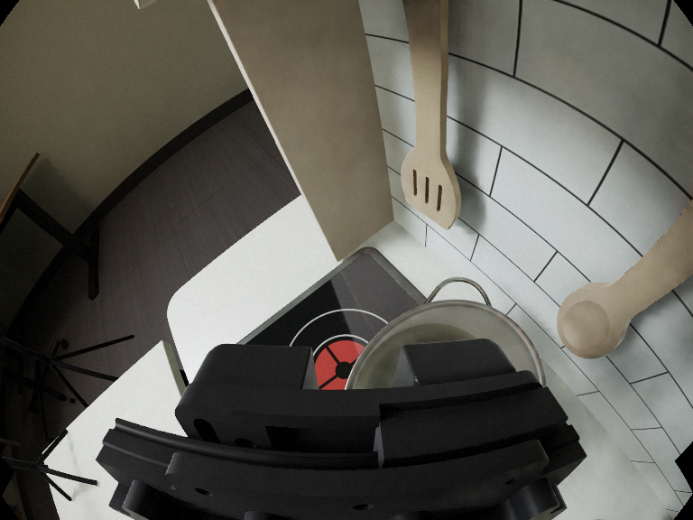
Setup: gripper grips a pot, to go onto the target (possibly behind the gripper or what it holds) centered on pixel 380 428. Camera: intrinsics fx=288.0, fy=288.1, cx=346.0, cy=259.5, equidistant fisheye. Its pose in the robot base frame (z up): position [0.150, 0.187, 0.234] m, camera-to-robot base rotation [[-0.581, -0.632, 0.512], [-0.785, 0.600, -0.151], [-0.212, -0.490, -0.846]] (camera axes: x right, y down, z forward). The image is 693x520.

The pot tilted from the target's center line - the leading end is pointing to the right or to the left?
left

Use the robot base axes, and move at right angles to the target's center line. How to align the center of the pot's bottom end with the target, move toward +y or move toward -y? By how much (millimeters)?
39.7 mm +y

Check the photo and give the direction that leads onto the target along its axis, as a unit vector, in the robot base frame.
[0.00, 0.00, -1.00]

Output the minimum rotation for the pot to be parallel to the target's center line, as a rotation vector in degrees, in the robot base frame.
[-6, 15, 0]

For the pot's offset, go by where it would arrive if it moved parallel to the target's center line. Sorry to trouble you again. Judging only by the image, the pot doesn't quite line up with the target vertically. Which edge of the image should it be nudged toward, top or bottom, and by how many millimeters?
Bottom, 17.9 mm

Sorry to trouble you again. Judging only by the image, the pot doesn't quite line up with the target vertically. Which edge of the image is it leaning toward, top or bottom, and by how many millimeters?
Top, 17.9 mm

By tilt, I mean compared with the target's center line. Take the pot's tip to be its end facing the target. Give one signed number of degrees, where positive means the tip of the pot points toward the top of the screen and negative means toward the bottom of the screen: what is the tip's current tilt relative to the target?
9

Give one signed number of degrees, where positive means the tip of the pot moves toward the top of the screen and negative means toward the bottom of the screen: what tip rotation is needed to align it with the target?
-9

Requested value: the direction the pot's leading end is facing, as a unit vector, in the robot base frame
[0.26, 0.10, -0.96]

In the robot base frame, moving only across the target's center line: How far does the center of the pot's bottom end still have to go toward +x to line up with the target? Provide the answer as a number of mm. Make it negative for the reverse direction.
7.1

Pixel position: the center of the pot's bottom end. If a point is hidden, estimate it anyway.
(428, 401)

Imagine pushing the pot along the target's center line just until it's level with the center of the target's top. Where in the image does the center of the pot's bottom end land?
(426, 402)
